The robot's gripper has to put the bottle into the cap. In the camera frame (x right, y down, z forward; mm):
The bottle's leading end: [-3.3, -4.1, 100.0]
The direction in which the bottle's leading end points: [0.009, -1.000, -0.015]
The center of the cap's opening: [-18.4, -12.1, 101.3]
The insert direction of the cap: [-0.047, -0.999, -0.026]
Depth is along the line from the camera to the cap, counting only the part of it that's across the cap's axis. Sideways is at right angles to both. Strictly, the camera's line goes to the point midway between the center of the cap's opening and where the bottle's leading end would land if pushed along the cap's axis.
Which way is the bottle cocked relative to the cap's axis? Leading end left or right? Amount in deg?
Right, 3 degrees
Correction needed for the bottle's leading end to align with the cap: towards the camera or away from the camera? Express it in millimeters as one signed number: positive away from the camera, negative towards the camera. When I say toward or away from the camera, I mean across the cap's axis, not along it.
3.1
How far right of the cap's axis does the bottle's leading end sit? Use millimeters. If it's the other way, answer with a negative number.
14.5
